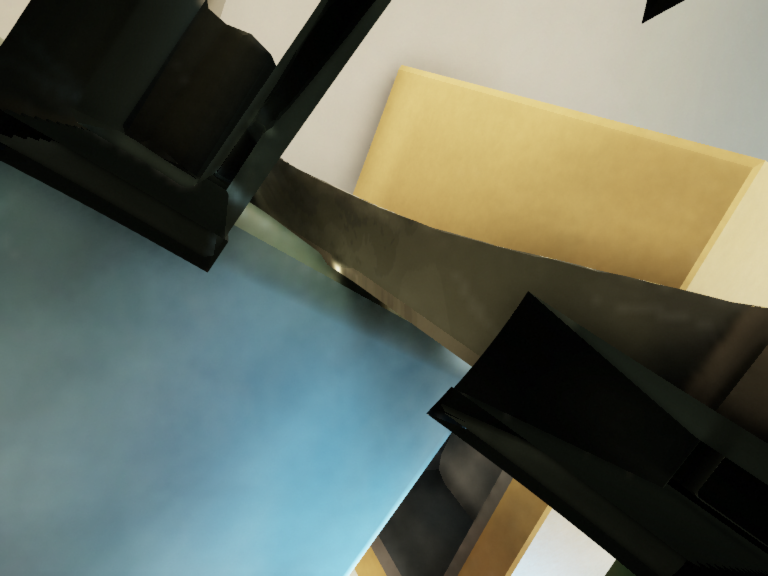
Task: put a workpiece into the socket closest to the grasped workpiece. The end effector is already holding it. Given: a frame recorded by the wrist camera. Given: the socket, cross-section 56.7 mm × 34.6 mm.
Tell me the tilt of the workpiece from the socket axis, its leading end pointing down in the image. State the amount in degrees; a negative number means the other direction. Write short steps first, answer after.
Leading end at (354, 445)
50 mm back along its center line: (53, 372)
If it were straight, that would be at (6, 464)
The difference has a component of 85.6 px up in the image
At about 9.05 px/mm, that's 85.6 / 9.05 = 9.5 mm
Its tail end leans asin(9.5 / 50) = 11° that way, so its leading end points down in the image
Answer: 11
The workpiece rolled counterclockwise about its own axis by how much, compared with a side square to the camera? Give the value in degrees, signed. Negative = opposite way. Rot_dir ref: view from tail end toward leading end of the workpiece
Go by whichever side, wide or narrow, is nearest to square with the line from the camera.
-29
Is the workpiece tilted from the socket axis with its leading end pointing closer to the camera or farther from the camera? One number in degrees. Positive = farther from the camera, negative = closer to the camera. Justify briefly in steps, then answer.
If it were straight, the workpiece would be seen about 57° from end-on
It's seen about 43° from end-on
Its tail end leans 57 - 43 = 14° closer to the camera, so its leading end points farther from the camera
Answer: 14
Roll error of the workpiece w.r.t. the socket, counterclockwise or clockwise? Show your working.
Across its leading end, its midline runs from (272, 561) to (439, 323)
Matched to the socket, that would run from (269, 556) to (443, 327)
So it's rolled about 3° counterclockwise
Answer: counterclockwise
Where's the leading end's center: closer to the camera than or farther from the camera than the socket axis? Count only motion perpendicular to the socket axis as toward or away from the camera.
farther
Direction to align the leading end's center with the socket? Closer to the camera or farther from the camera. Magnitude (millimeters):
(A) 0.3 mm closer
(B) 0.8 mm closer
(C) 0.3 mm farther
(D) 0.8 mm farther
B
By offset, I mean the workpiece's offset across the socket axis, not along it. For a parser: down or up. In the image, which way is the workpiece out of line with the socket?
down
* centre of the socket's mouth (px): (431, 431)
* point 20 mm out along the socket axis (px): (345, 434)
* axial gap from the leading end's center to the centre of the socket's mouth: 17.8 mm
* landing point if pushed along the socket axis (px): (429, 440)
